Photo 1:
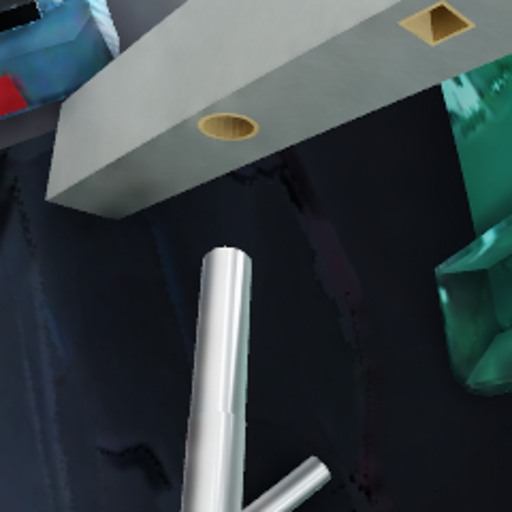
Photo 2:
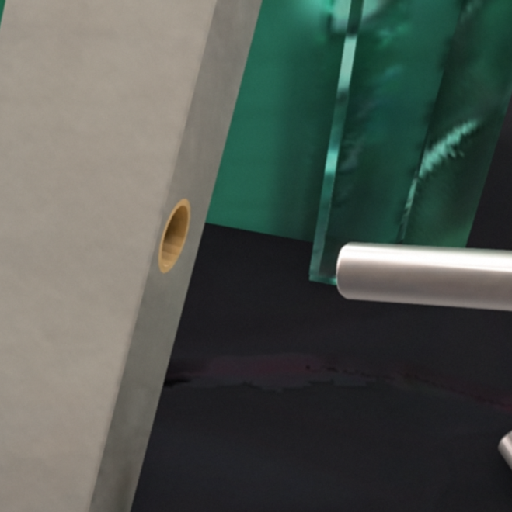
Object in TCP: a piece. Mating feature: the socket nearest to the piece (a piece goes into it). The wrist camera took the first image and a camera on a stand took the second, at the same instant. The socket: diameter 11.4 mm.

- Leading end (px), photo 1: (227, 258)
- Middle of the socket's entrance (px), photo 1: (228, 127)
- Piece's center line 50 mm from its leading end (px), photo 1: (211, 500)
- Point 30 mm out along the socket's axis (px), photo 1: (219, 256)
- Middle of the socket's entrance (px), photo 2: (174, 235)
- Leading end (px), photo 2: (343, 270)
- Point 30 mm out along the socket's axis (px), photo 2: (334, 284)
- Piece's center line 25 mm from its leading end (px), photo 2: (485, 279)
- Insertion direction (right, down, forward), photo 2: [-0.95, -0.29, 0.09]
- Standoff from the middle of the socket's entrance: 31 mm
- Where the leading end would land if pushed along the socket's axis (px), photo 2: (178, 220)
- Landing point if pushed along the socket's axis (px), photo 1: (236, 123)
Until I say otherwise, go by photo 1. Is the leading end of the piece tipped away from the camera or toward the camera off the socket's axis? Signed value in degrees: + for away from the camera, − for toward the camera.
+18
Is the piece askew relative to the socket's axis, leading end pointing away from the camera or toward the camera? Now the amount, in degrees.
Away, 18 deg
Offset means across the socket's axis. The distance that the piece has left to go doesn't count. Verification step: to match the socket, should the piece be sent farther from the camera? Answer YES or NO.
YES
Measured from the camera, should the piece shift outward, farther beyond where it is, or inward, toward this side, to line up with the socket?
Outward
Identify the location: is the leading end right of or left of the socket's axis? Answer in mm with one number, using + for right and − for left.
+2
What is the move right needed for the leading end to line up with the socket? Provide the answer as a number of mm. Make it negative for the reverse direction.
-2
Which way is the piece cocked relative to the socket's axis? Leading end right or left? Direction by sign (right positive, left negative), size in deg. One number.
0
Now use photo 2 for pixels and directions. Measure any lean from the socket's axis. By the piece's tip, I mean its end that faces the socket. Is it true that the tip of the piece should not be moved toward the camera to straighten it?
No
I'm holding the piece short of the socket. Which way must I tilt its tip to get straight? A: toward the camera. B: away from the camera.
A
